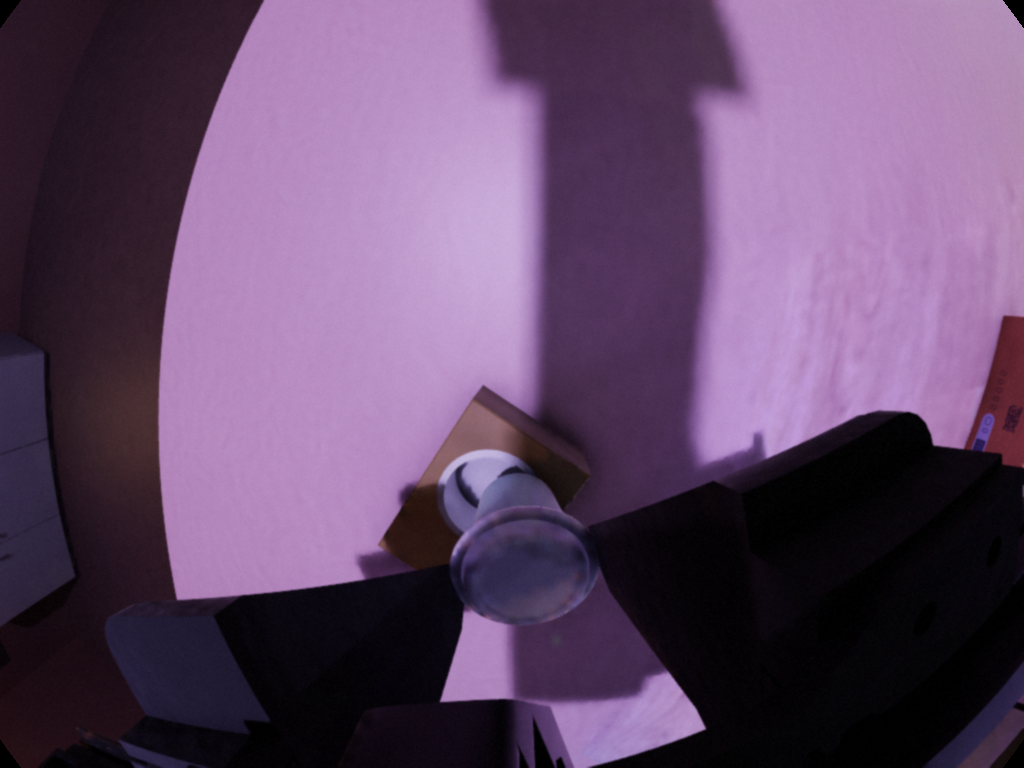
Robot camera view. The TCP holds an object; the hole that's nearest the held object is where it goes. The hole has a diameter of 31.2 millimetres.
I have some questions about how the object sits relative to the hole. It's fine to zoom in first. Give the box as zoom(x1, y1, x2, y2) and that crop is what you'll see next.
zoom(410, 390, 660, 640)
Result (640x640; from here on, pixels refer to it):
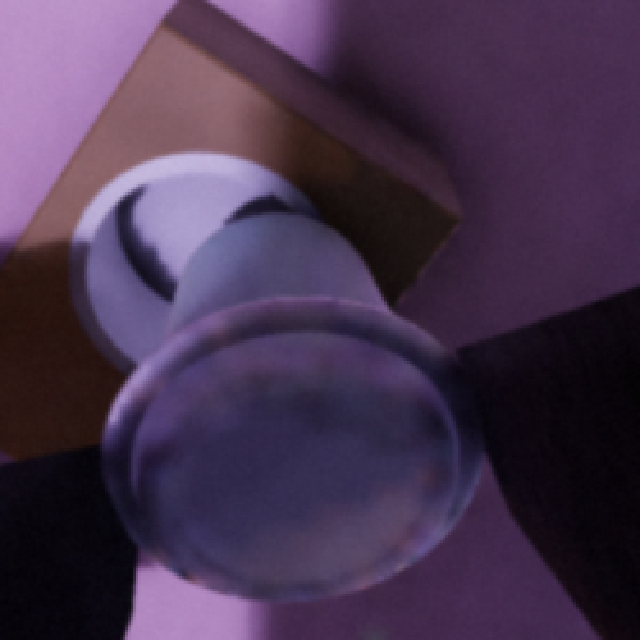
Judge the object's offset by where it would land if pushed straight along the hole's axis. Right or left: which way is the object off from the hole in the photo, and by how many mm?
Right, 9 mm
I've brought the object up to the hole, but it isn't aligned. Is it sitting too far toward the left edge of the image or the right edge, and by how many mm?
The right edge, 9 mm
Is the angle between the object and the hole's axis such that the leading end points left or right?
Left
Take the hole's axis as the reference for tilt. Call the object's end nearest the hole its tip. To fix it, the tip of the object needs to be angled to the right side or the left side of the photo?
It needs to be angled to the right side.
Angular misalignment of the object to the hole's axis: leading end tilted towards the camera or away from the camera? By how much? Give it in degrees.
Towards, 2 deg
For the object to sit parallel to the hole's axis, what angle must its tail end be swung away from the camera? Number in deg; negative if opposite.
-2
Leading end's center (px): (273, 294)
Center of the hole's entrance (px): (203, 283)
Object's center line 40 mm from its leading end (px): (298, 487)
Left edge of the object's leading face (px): (178, 282)
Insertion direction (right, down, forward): [0.06, -0.16, 0.99]
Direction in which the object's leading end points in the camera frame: [-0.05, -0.22, 0.98]
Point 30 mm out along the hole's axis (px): (173, 399)
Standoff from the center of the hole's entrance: 1 mm
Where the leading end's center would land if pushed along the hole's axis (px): (273, 289)
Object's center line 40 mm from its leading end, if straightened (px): (253, 467)
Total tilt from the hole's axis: 7 deg
